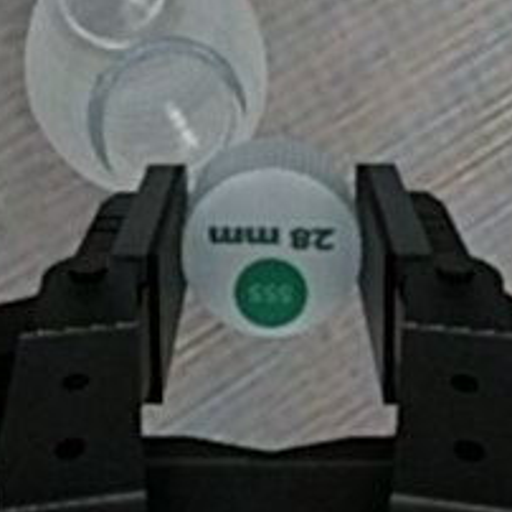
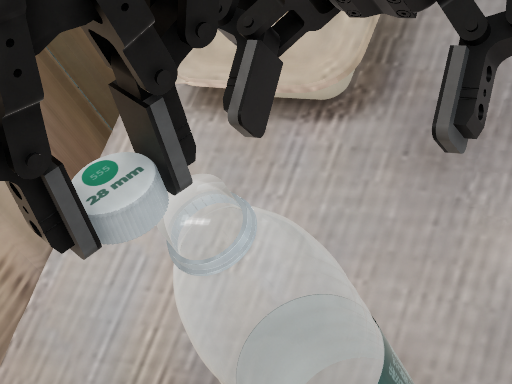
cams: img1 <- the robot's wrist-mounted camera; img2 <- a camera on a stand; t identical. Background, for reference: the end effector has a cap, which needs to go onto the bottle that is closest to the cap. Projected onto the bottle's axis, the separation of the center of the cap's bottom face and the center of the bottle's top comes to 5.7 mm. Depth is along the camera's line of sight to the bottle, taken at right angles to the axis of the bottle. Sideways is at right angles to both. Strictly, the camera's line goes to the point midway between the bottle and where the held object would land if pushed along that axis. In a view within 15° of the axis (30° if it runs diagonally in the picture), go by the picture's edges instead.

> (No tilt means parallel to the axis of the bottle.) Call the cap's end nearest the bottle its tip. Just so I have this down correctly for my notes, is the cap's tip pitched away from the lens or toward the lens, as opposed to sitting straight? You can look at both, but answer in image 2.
Toward
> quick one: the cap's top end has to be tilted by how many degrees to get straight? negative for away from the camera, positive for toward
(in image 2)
+6°
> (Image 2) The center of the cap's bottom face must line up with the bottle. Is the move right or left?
Right
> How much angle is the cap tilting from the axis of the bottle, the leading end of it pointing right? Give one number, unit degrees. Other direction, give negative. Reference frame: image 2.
-12
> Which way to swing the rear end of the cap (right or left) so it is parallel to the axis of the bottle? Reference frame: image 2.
Left
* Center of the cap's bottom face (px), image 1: (271,219)
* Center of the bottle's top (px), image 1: (177,138)
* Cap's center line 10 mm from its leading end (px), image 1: (271,244)
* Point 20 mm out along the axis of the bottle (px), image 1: (193,171)
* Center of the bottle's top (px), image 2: (191,206)
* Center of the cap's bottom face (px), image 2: (123,211)
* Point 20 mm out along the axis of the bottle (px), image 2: (164,170)
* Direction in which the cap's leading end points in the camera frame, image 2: [0.24, 0.73, 0.64]
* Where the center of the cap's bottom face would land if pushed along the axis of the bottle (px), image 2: (131,220)
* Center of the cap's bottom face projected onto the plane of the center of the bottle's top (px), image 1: (264,208)
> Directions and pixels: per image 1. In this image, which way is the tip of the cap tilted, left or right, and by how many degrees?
Right, 13 degrees
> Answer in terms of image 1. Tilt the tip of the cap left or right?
Left
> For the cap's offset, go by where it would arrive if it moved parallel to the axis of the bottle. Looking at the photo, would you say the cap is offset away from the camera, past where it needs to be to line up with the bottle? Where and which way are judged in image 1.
Yes
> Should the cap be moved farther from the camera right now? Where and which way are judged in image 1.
No
